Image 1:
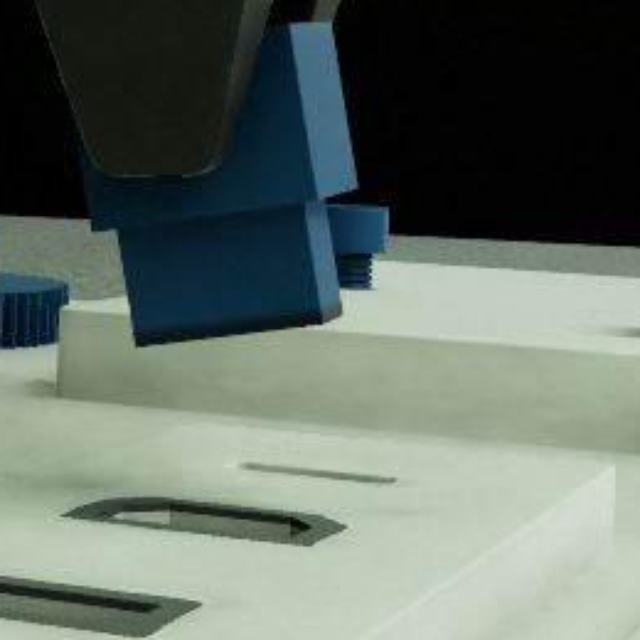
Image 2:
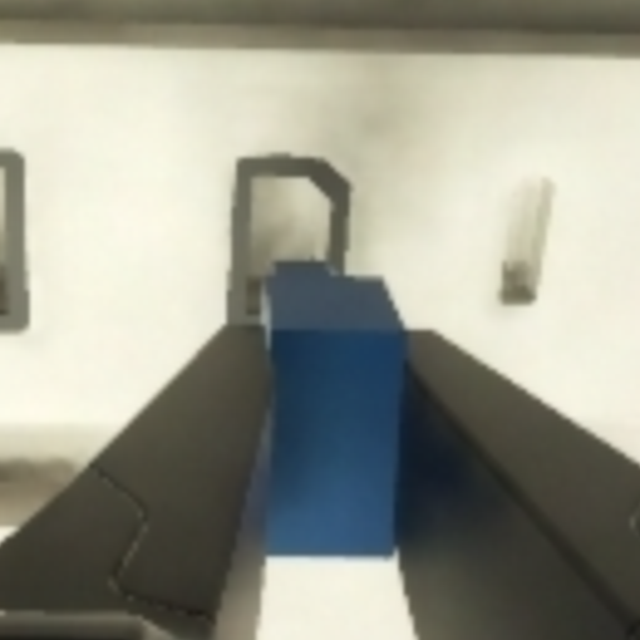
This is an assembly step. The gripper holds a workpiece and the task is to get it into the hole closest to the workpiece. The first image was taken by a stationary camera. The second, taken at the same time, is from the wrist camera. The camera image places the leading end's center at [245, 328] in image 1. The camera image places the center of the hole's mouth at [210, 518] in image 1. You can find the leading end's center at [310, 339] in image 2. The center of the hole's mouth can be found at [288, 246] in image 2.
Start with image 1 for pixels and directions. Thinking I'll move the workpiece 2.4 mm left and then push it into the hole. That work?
Not yet. Swing the workpiece's back end 12 degrees right, pivoting on its leading end. Then make that move, and guide it straight in.

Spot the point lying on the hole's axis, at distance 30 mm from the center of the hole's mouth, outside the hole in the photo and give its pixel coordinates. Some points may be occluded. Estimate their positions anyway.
[224, 175]

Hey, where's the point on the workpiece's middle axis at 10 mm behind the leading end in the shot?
[226, 215]

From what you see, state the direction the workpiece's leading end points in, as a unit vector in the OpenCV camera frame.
[0.16, 0.99, -0.01]

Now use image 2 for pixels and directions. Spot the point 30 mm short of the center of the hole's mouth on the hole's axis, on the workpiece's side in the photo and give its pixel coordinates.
[326, 392]

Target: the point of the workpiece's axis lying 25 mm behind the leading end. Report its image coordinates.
[333, 445]

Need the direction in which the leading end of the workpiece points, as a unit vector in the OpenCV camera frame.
[-0.02, -0.21, 0.98]

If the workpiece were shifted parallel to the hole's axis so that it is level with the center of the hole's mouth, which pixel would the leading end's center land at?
[291, 264]

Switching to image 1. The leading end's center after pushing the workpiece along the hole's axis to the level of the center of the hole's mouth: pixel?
[237, 520]

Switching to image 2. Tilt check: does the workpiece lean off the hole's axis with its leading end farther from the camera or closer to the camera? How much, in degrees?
Farther, 12 degrees

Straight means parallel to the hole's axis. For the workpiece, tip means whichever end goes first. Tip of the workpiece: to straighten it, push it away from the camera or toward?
Toward
